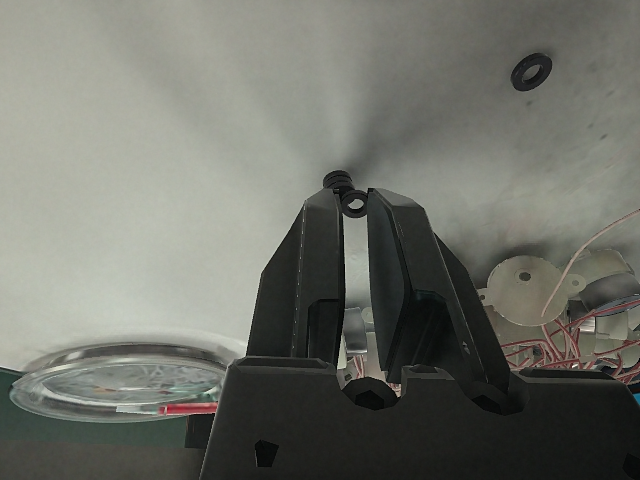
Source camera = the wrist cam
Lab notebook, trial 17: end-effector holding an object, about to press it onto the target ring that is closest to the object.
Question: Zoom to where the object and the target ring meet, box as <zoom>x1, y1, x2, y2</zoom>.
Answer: <zoom>310, 140, 410, 240</zoom>
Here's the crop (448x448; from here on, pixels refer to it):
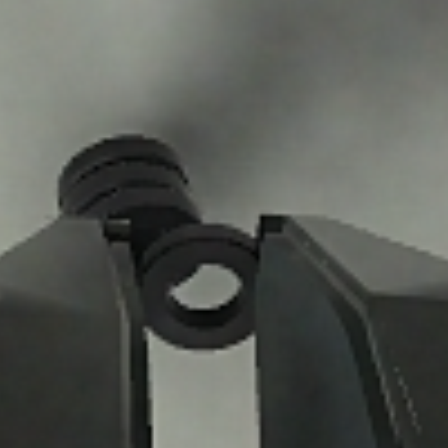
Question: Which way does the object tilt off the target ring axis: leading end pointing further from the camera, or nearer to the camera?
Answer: Further
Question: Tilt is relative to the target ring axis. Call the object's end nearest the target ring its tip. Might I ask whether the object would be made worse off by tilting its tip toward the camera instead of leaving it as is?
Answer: No
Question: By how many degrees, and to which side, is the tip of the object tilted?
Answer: 5° to the right
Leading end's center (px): [204, 279]
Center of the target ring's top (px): [142, 256]
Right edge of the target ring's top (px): [210, 240]
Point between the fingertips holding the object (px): [205, 247]
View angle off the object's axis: 35 deg
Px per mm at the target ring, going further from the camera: 9.7
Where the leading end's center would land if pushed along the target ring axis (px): [196, 246]
